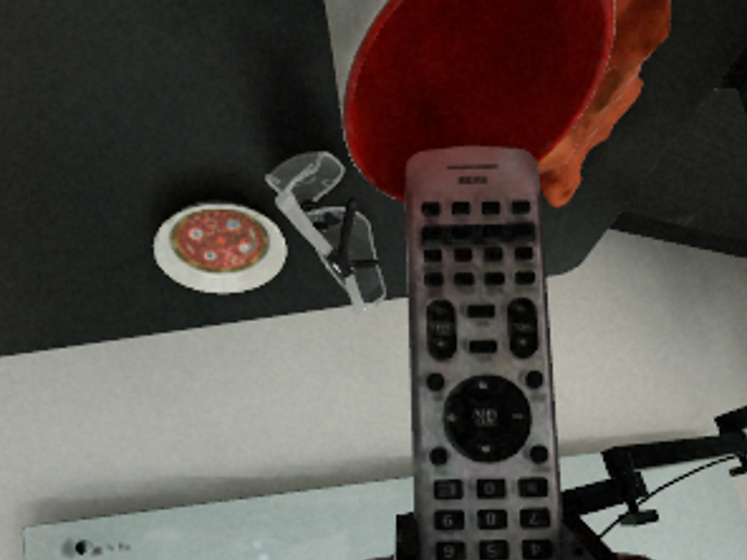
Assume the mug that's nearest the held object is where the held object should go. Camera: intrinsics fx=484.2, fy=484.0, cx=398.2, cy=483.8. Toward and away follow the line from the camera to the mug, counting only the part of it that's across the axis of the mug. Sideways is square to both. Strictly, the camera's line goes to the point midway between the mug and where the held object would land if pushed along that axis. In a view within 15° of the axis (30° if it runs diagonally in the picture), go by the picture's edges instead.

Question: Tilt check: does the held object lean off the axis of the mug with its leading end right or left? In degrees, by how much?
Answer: 12° right
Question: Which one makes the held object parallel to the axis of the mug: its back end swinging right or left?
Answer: Right
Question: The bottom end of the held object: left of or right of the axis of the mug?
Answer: Left
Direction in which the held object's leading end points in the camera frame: [-0.03, -0.99, 0.13]
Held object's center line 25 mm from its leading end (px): (470, 220)
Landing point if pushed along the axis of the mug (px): (465, 152)
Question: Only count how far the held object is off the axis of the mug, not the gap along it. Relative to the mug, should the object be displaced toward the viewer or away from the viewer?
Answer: Toward the viewer
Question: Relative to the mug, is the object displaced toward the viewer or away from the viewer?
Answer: Away from the viewer
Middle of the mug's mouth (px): (475, 104)
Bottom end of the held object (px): (467, 158)
